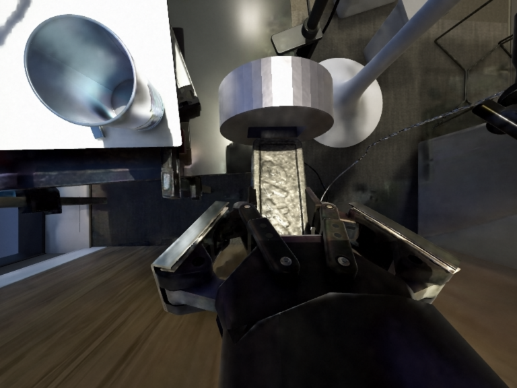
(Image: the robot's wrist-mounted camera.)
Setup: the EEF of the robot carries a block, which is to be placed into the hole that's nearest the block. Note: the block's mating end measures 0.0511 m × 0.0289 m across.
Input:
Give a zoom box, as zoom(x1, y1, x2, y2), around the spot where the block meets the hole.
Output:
zoom(200, 120, 350, 270)
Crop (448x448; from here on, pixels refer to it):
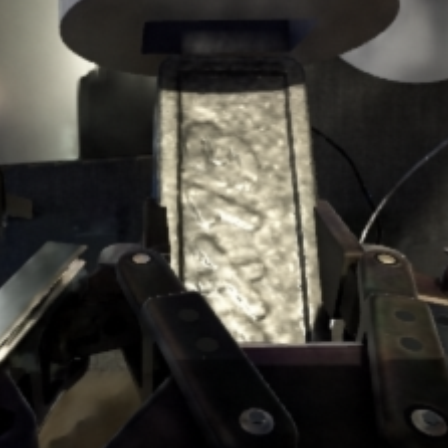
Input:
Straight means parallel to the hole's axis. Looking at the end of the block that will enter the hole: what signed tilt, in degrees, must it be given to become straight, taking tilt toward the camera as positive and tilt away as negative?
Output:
19°
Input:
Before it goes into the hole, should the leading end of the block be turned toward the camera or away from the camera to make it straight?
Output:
toward
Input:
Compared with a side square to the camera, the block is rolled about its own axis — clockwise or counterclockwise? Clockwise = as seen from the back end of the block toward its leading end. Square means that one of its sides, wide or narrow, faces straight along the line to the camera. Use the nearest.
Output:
Clockwise
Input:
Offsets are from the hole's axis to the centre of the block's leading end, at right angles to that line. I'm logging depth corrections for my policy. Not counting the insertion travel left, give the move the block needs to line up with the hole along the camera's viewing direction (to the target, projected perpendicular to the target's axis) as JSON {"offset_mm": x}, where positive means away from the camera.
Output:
{"offset_mm": -17.3}
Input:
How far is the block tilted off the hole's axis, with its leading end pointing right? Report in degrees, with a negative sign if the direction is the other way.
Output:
-1
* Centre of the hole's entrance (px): (224, 37)
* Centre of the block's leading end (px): (224, 75)
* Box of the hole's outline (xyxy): [141, 18, 322, 54]
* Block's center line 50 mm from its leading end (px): (231, 204)
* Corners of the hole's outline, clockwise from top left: (142, 20), (322, 18), (290, 51), (141, 54)
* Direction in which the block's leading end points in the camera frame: [-0.01, -0.95, 0.30]
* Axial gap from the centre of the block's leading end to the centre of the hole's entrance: 8.0 mm
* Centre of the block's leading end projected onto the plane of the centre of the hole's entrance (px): (224, 53)
